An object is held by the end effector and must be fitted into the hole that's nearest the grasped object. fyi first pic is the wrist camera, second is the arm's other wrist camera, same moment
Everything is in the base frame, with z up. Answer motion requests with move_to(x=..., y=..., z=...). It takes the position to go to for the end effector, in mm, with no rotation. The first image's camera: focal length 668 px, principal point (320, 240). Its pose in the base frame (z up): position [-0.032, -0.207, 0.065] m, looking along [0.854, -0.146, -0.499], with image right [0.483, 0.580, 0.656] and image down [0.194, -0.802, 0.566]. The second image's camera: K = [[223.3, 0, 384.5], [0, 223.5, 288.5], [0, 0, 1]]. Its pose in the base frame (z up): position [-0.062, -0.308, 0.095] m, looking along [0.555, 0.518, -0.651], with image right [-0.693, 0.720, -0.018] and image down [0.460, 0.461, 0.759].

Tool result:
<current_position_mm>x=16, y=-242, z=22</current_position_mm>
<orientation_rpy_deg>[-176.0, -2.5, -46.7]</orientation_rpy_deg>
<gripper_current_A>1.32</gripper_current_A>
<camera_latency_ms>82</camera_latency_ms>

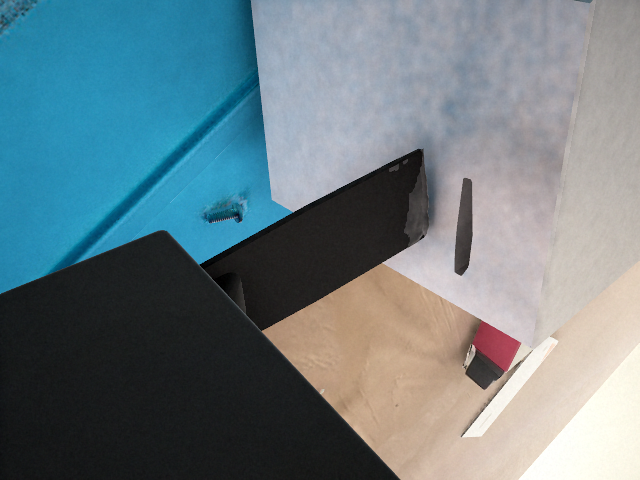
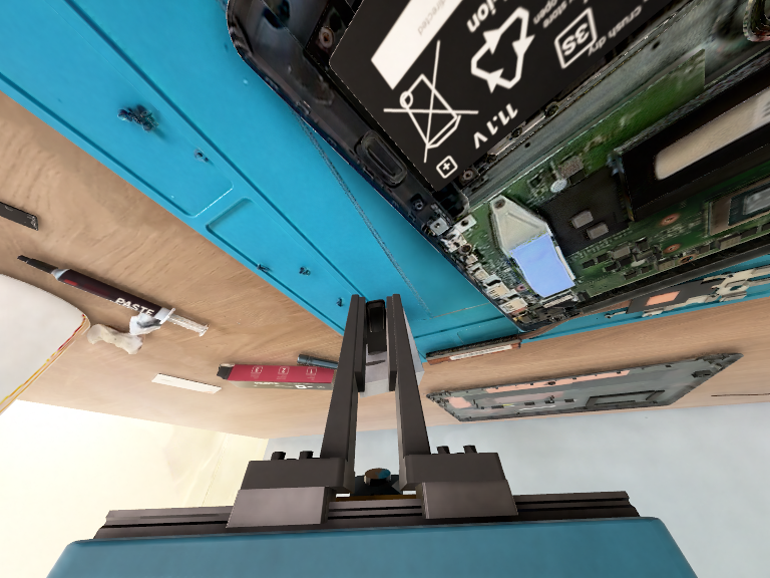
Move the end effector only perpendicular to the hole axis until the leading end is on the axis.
move_to(x=17, y=-244, z=29)
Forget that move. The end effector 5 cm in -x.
move_to(x=-34, y=-242, z=22)
